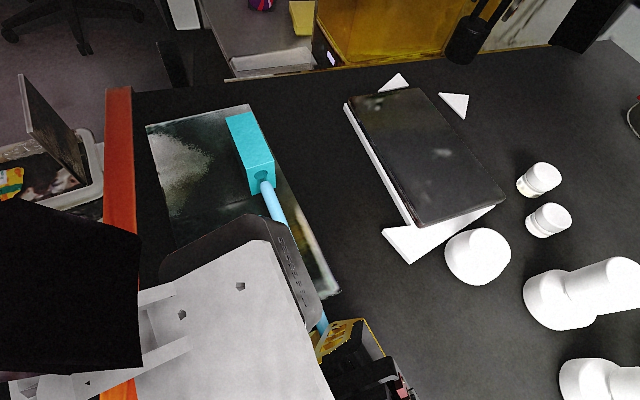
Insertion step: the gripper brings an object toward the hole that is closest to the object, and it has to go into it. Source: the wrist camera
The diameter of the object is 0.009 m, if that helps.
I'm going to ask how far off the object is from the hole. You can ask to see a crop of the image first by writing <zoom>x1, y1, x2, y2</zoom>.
<zoom>210, 150, 310, 250</zoom>
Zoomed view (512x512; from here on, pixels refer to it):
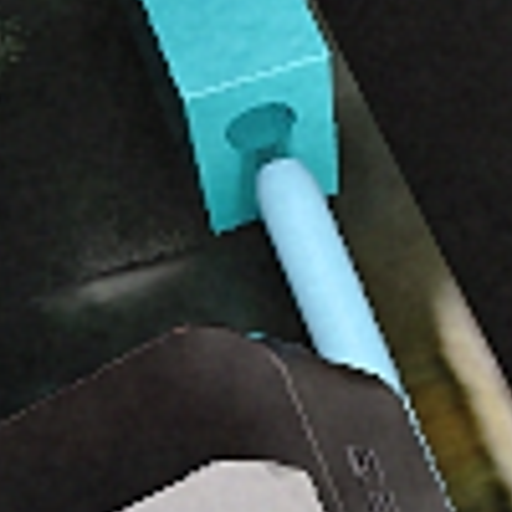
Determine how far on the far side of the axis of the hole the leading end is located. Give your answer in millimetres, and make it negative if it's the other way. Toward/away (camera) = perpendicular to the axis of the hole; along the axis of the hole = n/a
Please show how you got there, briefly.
Leading end at (278, 171), hole at (261, 126)
Gap along the axis ≈ 6.6 mm
Pushed straight in, it lands at (262, 135)
Its miss has a component of 8.8 px farther from the camera
Scale that way ≈ 3.86 px/mm
Offset = 8.8 / 3.86 = 2.3 mm
Final answer: 2.3
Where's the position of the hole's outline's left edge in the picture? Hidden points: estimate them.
(225, 140)
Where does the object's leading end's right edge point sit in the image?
(303, 161)
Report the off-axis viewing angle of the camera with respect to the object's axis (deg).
65
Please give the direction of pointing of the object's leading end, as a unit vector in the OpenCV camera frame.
[-0.40, -0.86, 0.31]
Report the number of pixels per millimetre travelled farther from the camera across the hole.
3.9
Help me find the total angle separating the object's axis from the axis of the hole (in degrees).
7
